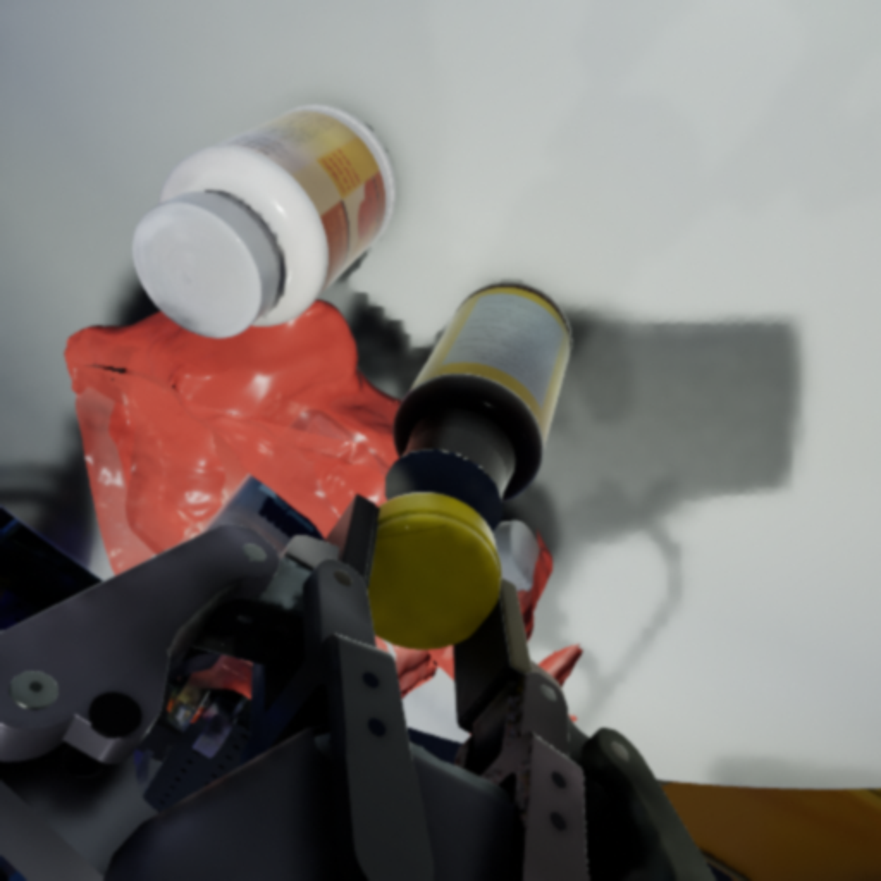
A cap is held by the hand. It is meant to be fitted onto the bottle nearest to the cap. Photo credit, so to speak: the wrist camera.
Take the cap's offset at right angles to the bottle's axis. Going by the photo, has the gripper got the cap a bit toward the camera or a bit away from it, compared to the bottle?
A bit away from the camera, 3.9 mm.
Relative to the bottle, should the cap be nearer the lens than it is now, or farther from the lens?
Nearer
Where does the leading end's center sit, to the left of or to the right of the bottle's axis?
right
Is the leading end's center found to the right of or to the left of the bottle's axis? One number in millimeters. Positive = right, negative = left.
1.6
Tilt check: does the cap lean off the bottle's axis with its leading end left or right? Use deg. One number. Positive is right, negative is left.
-11
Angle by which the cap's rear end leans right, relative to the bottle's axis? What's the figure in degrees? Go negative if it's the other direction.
11
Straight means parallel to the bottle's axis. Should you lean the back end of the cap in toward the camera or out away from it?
away
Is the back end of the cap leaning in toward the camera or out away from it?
toward
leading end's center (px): (424, 557)
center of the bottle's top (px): (442, 500)
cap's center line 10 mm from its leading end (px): (423, 578)
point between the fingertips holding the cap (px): (418, 566)
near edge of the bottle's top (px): (460, 455)
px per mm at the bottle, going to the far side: 2.5
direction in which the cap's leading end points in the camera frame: [0.00, -0.37, 0.93]
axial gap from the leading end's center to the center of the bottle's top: 19.5 mm
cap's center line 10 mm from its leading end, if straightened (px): (413, 584)
